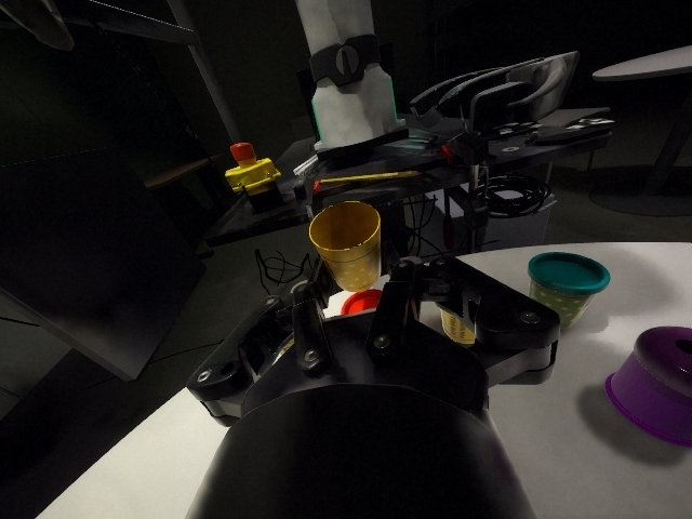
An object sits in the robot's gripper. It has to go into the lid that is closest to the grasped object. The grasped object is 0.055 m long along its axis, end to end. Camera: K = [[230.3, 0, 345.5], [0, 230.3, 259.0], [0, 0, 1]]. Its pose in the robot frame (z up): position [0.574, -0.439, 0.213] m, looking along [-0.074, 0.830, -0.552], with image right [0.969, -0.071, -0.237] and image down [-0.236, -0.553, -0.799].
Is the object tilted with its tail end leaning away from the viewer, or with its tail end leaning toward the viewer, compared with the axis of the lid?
toward
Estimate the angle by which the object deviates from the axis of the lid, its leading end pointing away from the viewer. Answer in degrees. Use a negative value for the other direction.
15
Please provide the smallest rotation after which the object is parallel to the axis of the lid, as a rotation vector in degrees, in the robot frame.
[-15, -1, 0]
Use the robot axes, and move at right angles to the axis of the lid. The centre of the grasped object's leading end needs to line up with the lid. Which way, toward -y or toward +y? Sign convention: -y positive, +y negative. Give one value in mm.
0.6
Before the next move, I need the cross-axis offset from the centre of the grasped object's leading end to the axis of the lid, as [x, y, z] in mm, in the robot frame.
[0.4, -0.6, 0.0]
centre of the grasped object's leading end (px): (357, 273)
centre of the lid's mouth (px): (367, 308)
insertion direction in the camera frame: [0.24, 0.80, 0.55]
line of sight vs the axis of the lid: 44°
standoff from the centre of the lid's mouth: 40.7 mm
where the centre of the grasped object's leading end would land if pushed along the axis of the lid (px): (367, 307)
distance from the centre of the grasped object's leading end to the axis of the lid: 0.8 mm
